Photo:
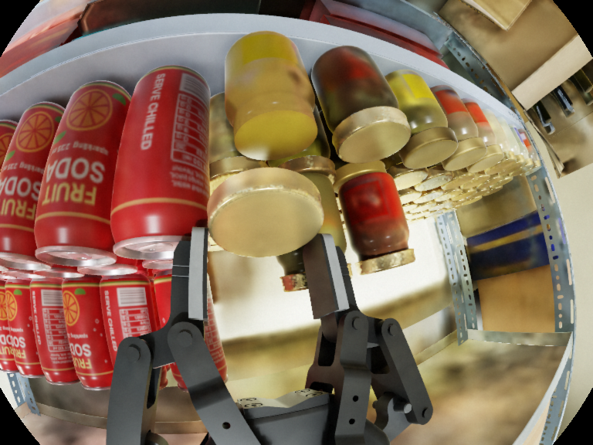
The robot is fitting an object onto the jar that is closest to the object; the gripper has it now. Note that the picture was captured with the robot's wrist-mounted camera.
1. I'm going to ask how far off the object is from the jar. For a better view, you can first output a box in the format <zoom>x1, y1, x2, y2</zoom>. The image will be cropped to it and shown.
<zoom>120, 80, 360, 320</zoom>
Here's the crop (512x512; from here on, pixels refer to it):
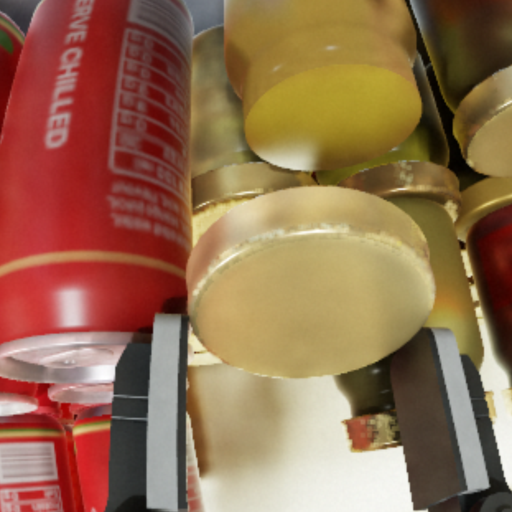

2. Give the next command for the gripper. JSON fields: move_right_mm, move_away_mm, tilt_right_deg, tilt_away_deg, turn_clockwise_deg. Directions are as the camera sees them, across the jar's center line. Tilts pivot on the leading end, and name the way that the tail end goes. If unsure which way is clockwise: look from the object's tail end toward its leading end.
{"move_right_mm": 11.2, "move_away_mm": 0.9, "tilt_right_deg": 0, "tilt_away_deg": 21, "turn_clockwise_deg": 0}

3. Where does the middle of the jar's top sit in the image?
(334, 124)

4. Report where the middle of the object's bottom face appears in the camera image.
(309, 278)

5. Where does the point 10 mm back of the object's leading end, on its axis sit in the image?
(313, 317)

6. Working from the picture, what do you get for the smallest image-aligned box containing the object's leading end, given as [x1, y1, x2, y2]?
[185, 183, 427, 345]

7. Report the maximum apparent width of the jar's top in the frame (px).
179 px

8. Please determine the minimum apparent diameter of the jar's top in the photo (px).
102 px

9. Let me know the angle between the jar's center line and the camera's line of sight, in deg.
54.9°

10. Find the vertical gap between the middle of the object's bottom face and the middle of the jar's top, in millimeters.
37.8 mm

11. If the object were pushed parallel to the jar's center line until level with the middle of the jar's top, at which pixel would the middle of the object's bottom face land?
(287, 130)

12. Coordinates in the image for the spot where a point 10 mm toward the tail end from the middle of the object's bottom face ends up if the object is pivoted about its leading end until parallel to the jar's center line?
(316, 325)
